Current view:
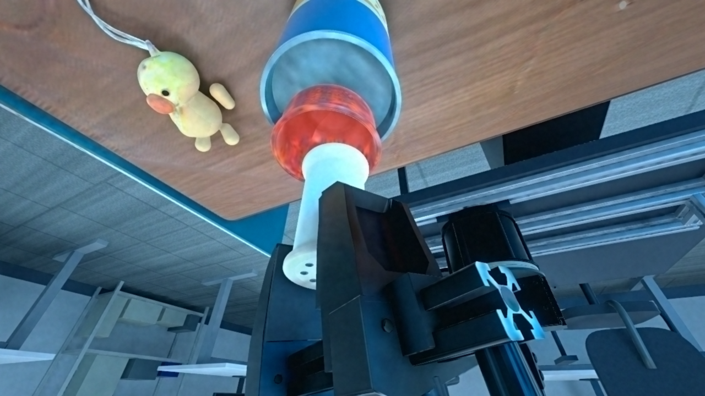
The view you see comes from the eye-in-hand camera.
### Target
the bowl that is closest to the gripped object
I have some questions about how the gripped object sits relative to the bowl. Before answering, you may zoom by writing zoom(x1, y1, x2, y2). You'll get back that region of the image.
zoom(180, 90, 410, 320)
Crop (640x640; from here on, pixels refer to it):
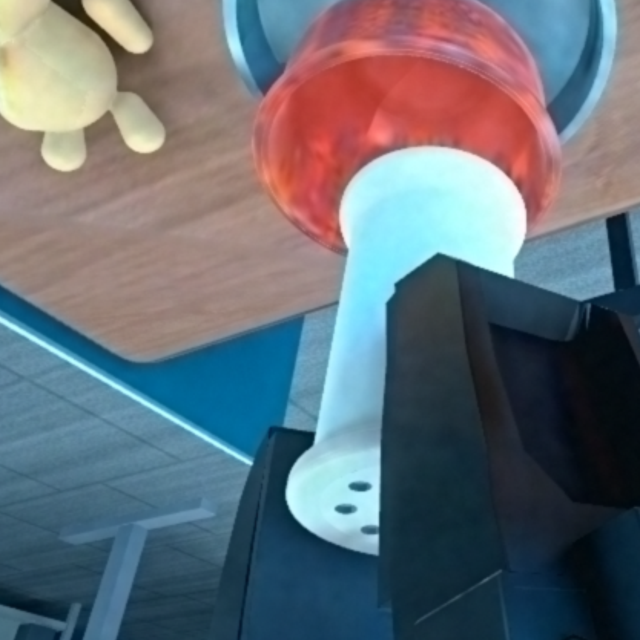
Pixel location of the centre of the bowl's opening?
(408, 177)
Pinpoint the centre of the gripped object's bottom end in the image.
(433, 220)
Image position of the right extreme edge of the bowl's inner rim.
(544, 190)
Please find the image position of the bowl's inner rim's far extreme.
(402, 265)
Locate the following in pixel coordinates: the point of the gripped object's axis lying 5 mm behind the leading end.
(432, 242)
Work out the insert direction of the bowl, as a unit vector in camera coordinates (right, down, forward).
[0.01, -0.79, 0.61]
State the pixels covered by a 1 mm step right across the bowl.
6.5
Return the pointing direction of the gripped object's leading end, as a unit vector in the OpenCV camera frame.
[0.00, -0.75, 0.66]
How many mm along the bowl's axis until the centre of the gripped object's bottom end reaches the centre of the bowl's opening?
3.0 mm
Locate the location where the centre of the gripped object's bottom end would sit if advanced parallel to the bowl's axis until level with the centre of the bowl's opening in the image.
(434, 207)
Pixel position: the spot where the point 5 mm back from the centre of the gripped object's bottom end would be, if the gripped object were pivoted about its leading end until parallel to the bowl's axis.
(432, 244)
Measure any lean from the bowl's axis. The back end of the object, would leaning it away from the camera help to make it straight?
Yes
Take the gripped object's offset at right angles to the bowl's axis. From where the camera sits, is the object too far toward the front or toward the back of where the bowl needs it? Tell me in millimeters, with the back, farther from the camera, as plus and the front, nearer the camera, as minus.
+6.1 mm
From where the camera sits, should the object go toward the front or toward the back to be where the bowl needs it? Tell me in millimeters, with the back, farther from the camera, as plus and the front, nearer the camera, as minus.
-6.1 mm
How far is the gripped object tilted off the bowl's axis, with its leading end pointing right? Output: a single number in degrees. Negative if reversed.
-0.1
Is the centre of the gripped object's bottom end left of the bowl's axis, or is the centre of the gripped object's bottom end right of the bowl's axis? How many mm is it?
right, 4.5 mm
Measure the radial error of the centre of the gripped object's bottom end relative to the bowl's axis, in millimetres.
7.5 mm
